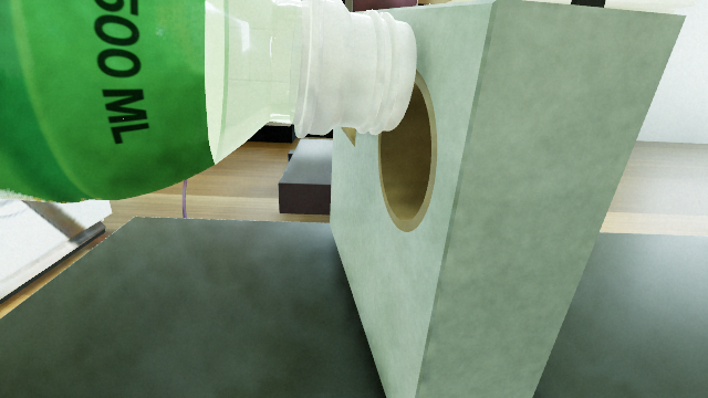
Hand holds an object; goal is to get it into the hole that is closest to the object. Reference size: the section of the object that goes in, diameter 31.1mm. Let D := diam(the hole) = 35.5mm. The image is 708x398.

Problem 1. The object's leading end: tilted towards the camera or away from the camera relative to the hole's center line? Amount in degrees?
Away, 1°
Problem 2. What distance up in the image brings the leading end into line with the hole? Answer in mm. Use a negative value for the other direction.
-17.7
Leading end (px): x=395, y=79
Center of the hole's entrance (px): x=401, y=151
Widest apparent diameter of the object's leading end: 109 px
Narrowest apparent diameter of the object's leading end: 35 px
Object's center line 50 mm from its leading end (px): x=172, y=48
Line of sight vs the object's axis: 70°
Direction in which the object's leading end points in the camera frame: [0.96, 0.04, 0.26]
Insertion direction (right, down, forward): [0.97, -0.04, 0.22]
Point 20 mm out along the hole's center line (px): x=323, y=152
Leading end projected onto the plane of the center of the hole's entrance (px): x=402, y=79
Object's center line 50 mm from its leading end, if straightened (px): x=174, y=71
